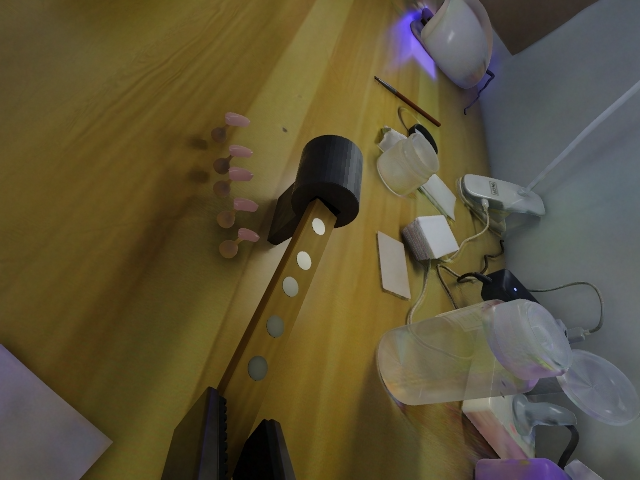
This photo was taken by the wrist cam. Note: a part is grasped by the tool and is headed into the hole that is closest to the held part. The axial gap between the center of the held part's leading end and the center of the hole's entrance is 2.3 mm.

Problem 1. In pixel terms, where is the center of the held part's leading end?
[323, 210]
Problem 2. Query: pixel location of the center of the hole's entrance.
[324, 207]
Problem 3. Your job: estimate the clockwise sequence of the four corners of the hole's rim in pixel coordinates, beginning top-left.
[306, 202], [317, 194], [342, 211], [331, 218]
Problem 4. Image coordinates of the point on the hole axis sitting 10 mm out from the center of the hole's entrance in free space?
[322, 219]
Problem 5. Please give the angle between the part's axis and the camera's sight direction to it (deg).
46°
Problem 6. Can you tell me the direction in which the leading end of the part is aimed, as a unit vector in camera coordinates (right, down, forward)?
[0.30, -0.71, 0.64]
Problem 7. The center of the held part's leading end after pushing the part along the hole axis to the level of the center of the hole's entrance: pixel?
[324, 207]
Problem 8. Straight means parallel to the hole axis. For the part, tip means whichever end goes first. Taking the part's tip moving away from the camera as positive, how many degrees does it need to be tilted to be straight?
-4°
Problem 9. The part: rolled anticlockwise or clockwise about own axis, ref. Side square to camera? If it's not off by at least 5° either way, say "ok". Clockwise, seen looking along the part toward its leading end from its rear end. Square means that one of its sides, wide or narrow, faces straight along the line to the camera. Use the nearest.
clockwise
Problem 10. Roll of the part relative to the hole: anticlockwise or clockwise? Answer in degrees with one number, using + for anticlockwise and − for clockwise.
-5
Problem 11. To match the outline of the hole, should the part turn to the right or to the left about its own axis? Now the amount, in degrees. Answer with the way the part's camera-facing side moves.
left, 5°
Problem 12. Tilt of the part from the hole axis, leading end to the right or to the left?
right
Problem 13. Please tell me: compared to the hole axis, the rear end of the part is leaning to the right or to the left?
left
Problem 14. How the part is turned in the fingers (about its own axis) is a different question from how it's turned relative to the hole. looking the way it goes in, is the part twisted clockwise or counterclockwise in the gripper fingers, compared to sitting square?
clockwise
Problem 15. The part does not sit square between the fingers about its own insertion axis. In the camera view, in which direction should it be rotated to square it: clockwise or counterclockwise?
Counterclockwise
